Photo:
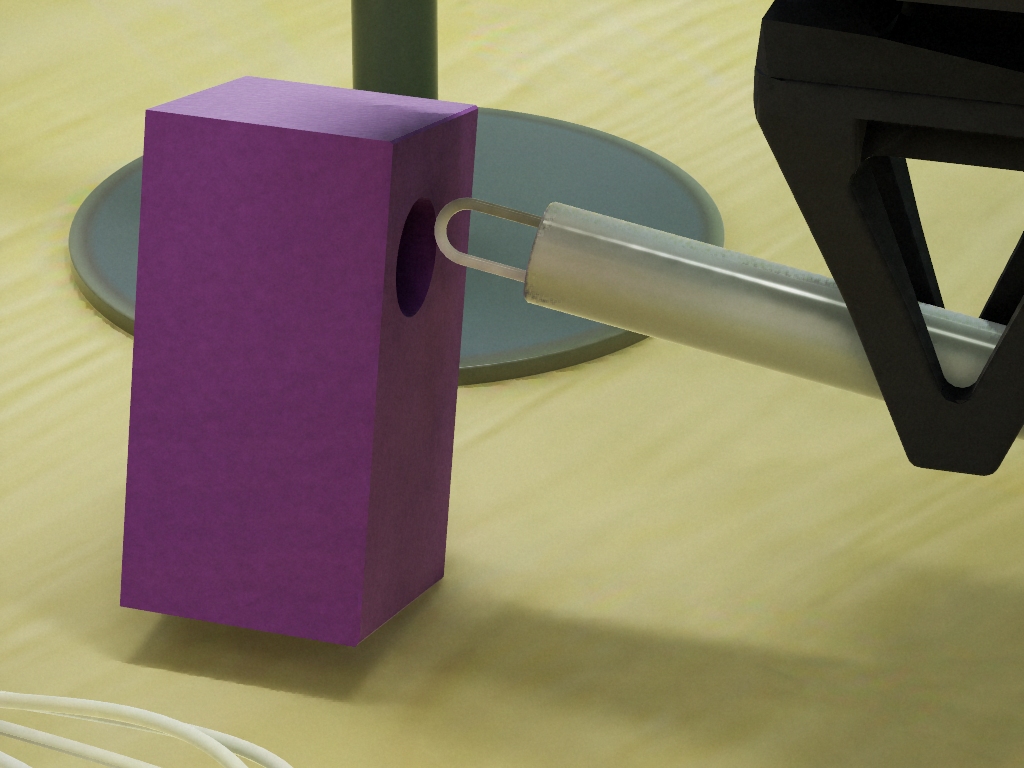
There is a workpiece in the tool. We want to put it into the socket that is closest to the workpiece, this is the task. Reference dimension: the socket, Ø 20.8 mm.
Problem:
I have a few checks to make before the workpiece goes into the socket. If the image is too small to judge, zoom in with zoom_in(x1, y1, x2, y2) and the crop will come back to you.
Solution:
zoom_in(330, 0, 760, 430)
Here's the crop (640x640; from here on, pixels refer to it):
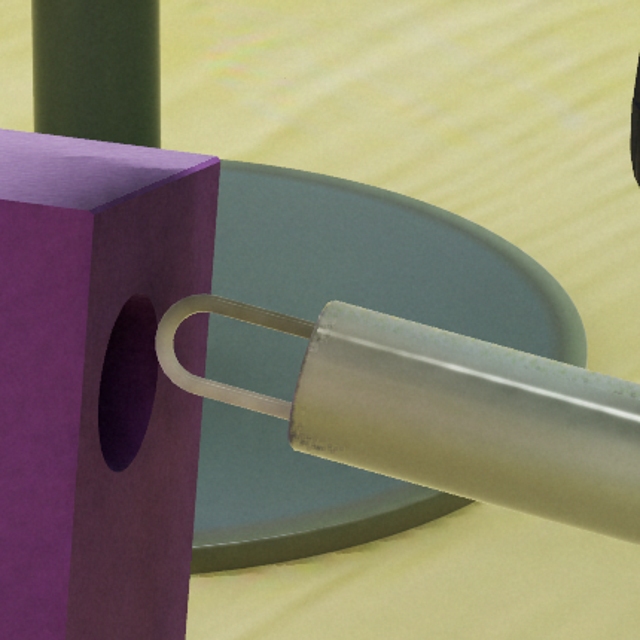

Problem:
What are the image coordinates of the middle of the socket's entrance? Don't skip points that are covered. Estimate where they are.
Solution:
(129, 382)

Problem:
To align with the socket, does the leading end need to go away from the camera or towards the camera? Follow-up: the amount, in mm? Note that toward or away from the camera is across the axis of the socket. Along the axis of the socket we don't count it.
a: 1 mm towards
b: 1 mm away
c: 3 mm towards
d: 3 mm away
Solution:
c

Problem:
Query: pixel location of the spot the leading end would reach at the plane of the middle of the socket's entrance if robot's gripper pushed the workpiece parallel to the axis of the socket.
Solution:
(143, 329)

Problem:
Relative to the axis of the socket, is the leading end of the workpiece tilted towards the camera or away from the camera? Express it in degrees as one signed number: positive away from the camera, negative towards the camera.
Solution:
-8

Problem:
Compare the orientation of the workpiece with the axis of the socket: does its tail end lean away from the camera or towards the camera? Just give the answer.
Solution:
Away

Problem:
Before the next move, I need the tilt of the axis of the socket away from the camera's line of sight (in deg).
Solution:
72 degrees

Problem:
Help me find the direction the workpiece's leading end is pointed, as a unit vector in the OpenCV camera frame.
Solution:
[-0.95, -0.27, 0.14]

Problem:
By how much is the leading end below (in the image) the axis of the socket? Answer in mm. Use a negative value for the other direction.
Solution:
-6

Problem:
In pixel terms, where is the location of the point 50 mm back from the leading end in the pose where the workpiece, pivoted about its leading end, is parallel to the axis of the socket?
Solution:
(576, 389)

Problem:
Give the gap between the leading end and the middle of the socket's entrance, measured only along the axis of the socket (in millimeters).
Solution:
2 mm

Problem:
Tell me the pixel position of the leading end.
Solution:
(156, 331)

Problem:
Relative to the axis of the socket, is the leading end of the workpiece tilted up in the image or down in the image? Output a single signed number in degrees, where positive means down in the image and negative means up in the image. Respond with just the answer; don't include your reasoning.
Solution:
-7

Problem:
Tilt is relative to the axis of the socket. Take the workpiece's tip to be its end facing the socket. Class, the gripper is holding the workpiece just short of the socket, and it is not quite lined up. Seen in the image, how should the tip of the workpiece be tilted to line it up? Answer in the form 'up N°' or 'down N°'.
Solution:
down 7°
